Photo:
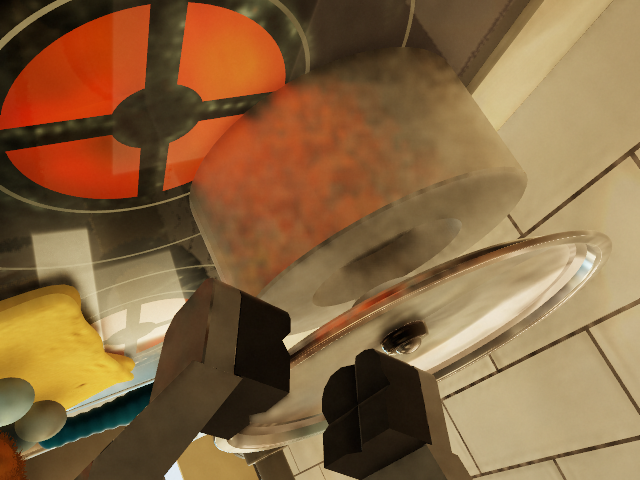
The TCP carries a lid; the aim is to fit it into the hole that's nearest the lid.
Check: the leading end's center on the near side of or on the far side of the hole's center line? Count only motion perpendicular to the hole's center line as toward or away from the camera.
Near side
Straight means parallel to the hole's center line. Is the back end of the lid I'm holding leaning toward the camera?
Yes.
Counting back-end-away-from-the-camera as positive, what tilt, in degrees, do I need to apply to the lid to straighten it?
7 degrees
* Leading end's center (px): (383, 296)
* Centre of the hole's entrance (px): (387, 265)
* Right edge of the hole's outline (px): (461, 225)
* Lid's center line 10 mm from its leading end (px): (402, 332)
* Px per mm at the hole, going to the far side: 1.0
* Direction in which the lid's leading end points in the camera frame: [-0.40, -0.80, 0.44]
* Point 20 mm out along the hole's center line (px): (427, 337)
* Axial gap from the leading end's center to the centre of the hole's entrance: 7 mm
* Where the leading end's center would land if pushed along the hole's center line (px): (369, 272)
